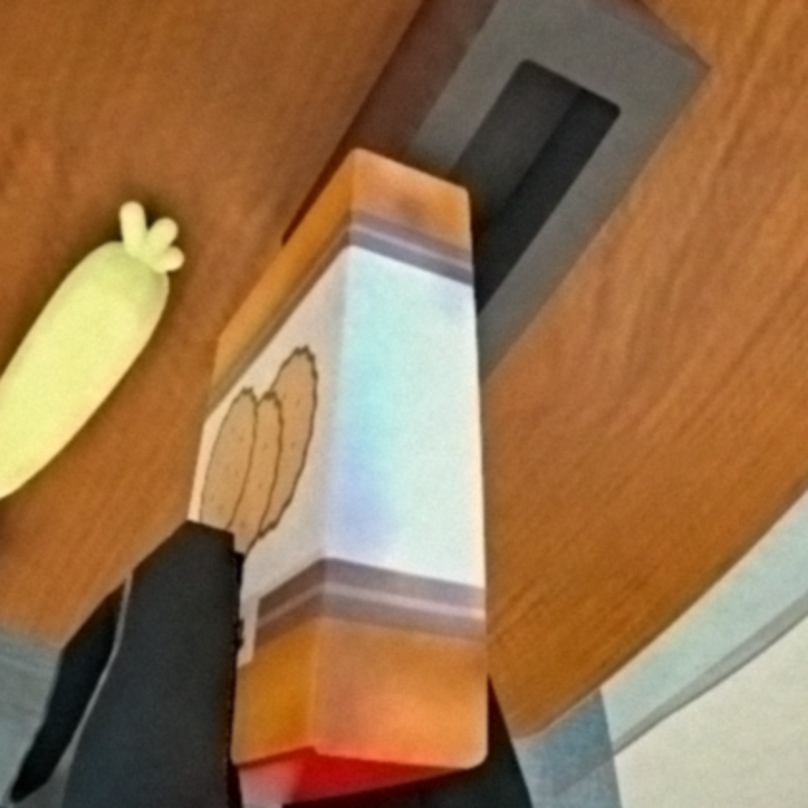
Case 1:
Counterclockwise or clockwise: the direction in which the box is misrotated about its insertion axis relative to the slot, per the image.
counterclockwise
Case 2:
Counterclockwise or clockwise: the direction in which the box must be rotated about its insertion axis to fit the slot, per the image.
clockwise
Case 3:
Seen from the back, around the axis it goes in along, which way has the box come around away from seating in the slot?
Counterclockwise
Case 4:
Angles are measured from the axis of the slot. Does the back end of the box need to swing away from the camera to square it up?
No
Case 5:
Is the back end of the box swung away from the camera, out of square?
Yes
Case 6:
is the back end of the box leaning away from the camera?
yes
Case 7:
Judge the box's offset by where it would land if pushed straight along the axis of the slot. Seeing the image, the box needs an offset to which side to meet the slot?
The right
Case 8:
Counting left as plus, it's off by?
24.3 mm
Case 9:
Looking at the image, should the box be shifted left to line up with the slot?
No
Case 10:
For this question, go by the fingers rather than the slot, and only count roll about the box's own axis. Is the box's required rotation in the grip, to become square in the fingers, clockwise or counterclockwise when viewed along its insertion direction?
Clockwise
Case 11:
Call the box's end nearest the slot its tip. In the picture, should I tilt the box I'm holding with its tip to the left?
Yes
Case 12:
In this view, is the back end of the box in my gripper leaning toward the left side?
Yes
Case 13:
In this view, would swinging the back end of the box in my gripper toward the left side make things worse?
Yes
